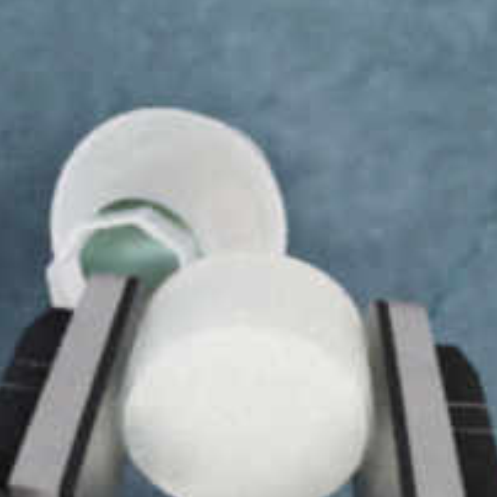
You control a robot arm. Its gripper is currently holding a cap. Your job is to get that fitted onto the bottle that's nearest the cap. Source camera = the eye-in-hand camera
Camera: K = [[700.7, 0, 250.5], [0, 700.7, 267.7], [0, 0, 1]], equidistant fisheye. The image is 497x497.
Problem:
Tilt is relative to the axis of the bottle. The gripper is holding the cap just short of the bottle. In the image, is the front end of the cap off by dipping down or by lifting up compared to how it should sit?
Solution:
up
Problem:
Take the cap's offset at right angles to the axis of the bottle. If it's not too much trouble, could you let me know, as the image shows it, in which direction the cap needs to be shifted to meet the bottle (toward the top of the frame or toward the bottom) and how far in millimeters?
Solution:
Toward the top of the frame, 4 mm
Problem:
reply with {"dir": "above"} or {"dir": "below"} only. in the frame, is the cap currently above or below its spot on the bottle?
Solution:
{"dir": "below"}
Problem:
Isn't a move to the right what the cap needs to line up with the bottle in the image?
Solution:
No
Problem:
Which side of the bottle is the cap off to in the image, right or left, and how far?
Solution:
Right, 22 mm
